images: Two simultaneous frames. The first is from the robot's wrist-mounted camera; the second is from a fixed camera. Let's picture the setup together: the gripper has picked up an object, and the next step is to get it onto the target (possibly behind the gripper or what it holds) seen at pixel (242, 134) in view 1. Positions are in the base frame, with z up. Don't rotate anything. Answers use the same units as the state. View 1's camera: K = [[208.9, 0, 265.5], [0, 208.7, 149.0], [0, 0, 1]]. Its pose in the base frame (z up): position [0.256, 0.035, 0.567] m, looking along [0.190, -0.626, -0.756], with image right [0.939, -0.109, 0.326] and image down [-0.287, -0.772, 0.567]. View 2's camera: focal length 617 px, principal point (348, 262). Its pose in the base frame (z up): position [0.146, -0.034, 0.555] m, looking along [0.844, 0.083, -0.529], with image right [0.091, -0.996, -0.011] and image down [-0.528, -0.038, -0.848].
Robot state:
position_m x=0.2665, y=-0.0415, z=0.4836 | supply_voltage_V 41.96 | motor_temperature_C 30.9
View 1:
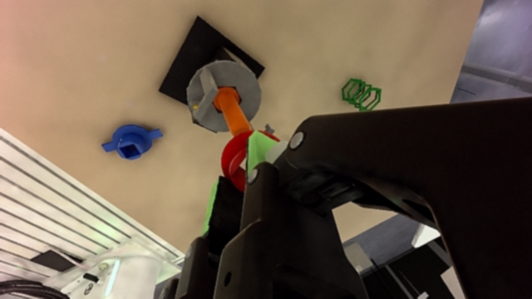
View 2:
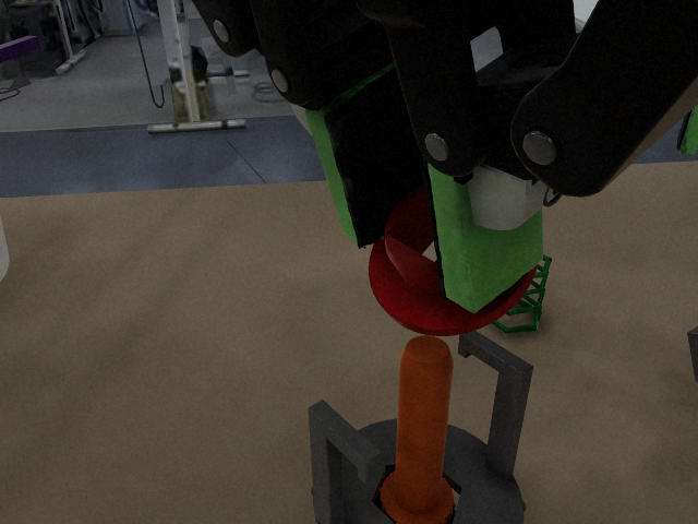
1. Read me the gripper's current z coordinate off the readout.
0.4836
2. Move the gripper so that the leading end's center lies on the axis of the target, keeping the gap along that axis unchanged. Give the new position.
x=0.2657, y=-0.0370, z=0.4836
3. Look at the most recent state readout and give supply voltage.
41.96 V
